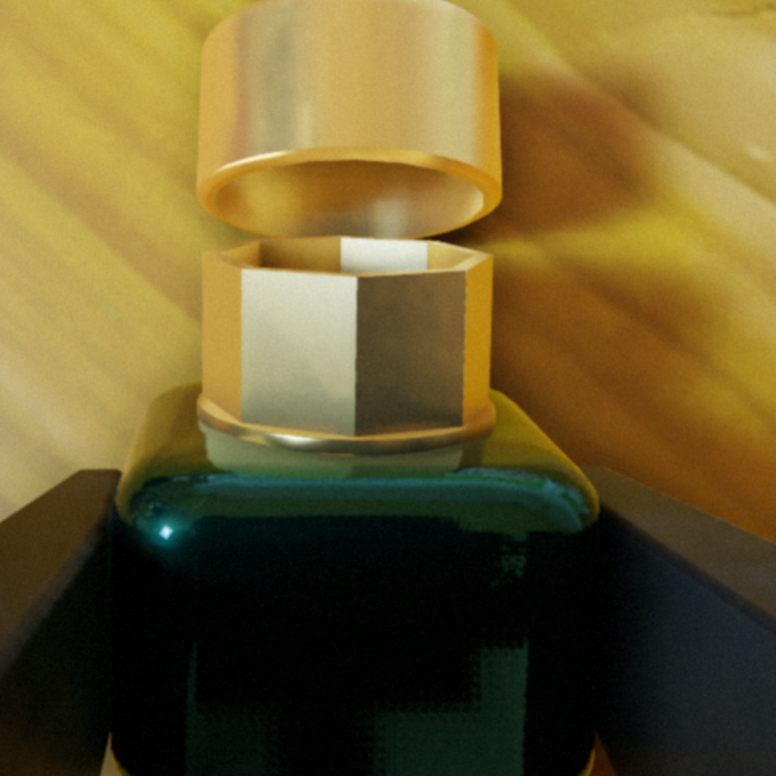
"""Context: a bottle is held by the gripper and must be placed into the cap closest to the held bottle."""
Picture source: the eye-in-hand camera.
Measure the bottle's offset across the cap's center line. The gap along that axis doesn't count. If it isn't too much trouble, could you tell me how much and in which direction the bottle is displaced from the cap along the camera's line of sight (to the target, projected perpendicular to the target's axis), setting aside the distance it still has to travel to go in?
12.6 mm toward the camera

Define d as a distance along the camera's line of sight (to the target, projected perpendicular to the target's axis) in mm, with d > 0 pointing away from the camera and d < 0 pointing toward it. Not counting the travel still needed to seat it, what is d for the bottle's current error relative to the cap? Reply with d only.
-12.6

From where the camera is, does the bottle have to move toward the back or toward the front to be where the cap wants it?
back

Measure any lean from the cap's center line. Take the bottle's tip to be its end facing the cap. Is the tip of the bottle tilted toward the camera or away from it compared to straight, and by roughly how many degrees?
Toward the camera, 21.6°

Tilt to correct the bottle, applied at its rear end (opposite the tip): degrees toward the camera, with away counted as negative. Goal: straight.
21.6°
